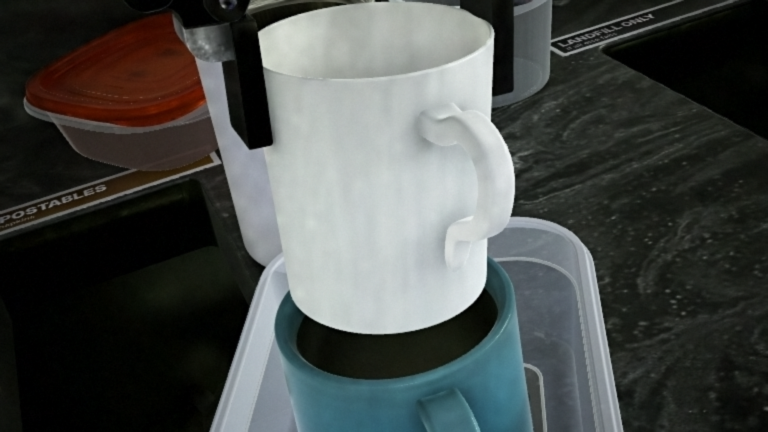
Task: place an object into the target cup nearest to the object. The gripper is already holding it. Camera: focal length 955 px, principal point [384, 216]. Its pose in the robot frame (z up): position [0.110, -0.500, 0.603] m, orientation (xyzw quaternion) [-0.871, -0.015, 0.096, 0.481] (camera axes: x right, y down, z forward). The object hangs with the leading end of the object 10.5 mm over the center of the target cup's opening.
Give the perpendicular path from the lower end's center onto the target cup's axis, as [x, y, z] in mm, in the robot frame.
[0.1, -0.2, 0.0]
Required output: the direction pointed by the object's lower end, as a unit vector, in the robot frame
[-0.08, -0.07, -0.99]
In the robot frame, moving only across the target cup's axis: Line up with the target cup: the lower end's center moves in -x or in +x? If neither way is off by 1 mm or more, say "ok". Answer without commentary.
ok
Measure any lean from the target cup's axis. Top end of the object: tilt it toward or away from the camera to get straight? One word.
toward
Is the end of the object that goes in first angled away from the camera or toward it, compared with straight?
toward
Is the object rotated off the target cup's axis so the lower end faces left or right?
Left
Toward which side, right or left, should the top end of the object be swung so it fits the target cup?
left
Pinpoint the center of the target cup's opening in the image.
[392, 303]
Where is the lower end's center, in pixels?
[387, 277]
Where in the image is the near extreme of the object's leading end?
[398, 334]
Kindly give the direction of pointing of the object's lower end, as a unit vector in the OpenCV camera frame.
[0.07, 0.88, 0.47]
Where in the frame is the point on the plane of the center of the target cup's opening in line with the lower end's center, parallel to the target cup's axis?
[392, 303]
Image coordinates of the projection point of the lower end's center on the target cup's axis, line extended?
[388, 278]
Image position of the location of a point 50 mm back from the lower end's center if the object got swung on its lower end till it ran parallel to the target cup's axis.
[363, 145]
